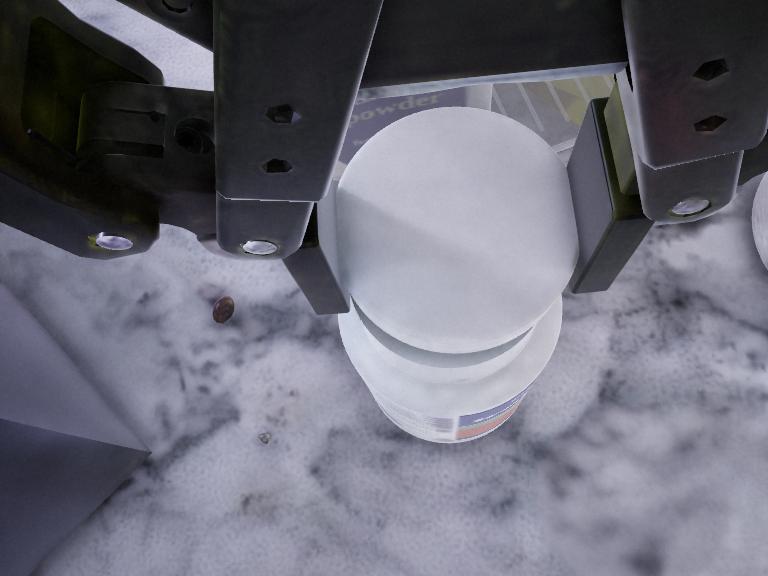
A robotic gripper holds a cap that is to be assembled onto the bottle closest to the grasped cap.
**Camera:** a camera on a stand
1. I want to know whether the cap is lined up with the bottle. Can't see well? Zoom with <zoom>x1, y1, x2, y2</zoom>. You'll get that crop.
<zoom>230, 70, 600, 440</zoom>
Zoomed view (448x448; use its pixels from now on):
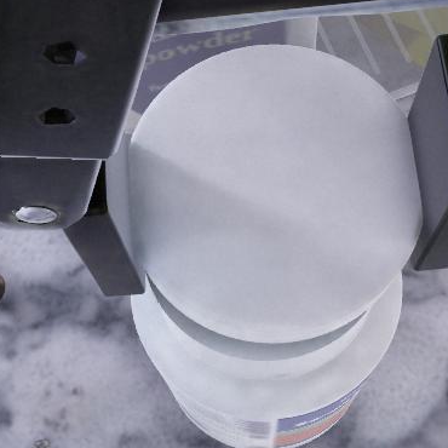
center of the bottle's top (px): [263, 238]
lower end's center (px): [270, 202]
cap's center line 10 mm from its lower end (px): [272, 181]
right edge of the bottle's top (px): [390, 239]
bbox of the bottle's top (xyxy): [141, 126, 390, 361]
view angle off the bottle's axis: 19 degrees
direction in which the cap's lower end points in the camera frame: [0.06, 0.26, 0.96]
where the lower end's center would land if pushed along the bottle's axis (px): [270, 207]
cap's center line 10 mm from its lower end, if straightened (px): [270, 178]
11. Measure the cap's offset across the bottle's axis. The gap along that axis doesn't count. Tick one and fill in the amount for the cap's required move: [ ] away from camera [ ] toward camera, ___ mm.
Toward camera, 5 mm
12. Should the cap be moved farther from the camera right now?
No
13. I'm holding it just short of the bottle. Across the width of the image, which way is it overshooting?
To the right.
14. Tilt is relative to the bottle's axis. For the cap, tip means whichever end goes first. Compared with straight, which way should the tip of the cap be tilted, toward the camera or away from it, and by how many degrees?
Toward the camera, 3°
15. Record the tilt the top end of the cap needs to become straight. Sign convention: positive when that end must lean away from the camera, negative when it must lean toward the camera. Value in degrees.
3°
